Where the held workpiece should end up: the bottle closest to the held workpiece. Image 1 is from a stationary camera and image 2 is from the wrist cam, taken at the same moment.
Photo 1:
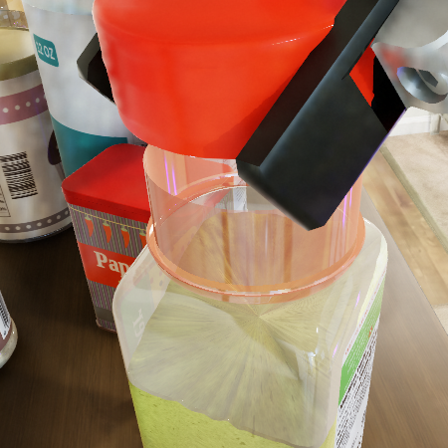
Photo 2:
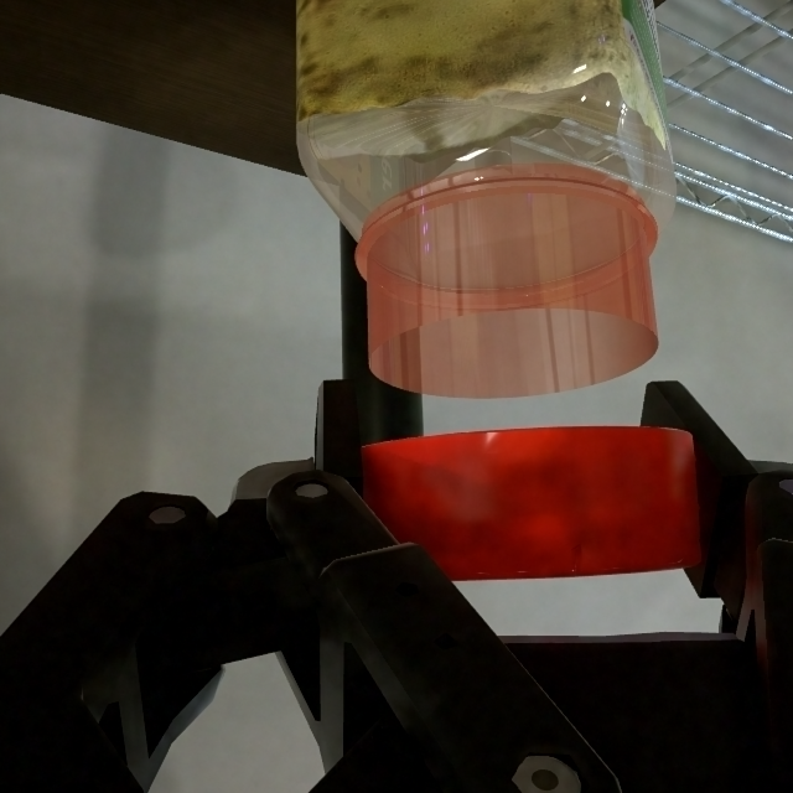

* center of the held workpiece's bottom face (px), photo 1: (252, 84)
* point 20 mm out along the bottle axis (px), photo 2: (511, 369)
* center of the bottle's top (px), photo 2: (504, 259)
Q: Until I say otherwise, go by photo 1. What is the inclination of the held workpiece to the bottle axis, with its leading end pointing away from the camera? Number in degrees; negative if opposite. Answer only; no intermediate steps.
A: +5
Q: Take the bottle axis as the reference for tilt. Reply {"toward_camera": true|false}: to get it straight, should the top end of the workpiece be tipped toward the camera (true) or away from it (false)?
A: {"toward_camera": false}
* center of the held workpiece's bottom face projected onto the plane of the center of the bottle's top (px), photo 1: (256, 221)
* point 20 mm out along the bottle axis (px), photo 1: (254, 144)
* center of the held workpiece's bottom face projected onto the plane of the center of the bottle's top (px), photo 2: (504, 259)
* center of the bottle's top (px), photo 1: (256, 221)
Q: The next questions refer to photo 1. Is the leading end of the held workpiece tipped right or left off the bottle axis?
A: right
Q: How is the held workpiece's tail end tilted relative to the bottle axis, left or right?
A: left
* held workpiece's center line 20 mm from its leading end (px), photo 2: (524, 569)
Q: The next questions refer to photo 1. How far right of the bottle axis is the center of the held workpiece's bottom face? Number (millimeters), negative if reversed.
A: 0
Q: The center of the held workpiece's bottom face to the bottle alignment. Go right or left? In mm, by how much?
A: 0 mm
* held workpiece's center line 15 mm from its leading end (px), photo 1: (243, 9)
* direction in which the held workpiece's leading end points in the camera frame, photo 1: [0.09, 0.71, 0.70]
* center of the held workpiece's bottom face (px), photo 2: (517, 446)
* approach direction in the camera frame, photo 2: [-0.03, -0.96, 0.27]
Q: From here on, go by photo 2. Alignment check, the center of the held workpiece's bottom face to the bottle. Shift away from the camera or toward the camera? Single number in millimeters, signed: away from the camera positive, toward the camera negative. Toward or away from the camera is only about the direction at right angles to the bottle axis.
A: 0
